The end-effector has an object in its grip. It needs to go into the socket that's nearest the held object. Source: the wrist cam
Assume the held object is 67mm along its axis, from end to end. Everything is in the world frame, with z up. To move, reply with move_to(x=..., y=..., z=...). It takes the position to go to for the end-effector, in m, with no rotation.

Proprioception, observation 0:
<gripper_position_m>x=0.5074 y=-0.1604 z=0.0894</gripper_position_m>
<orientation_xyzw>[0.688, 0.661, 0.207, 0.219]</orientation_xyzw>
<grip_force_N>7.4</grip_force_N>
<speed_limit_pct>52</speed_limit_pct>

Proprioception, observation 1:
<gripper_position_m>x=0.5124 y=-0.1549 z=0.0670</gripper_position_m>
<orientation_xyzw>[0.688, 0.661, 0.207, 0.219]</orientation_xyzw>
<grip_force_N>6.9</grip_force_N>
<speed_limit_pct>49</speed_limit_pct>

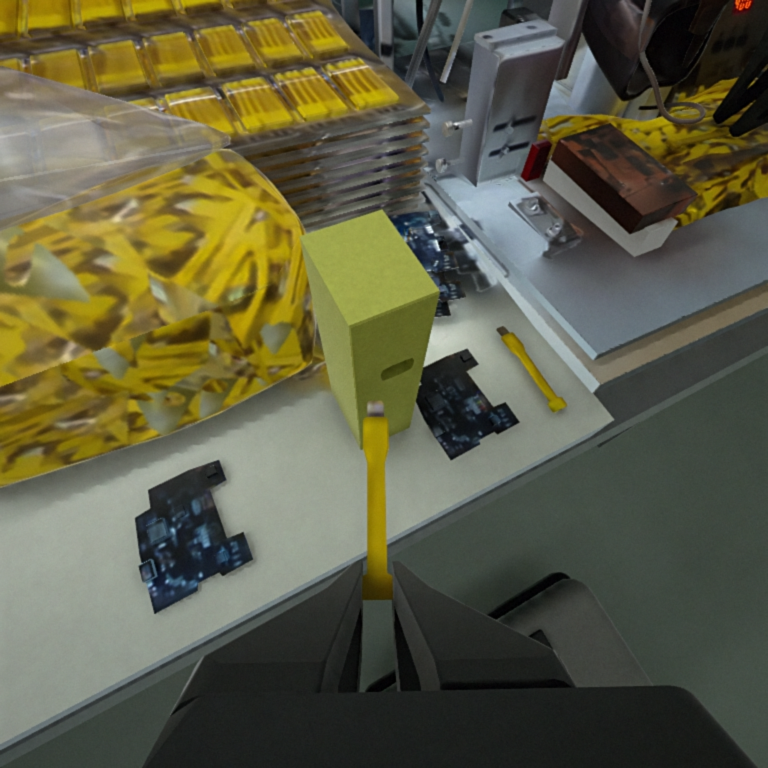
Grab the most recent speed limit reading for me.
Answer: 49%
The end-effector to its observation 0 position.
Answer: move_to(x=0.5074, y=-0.1604, z=0.0894)
